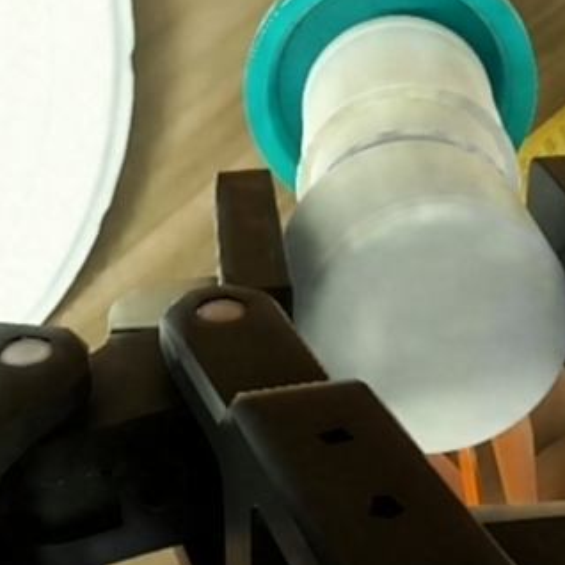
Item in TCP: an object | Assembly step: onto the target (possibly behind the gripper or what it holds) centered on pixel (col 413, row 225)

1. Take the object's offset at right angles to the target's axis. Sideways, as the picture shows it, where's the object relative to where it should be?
Too far left

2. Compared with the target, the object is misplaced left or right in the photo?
Left

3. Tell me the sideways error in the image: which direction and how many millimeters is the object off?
Left, 2 mm

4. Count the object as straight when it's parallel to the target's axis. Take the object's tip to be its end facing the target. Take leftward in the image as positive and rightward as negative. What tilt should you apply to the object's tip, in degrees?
-7°

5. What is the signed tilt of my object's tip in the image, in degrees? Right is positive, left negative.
-7°

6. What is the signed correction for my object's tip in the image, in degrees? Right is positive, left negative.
7°

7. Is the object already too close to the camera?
Yes

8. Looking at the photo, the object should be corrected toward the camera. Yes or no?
No

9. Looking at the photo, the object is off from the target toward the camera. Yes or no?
Yes
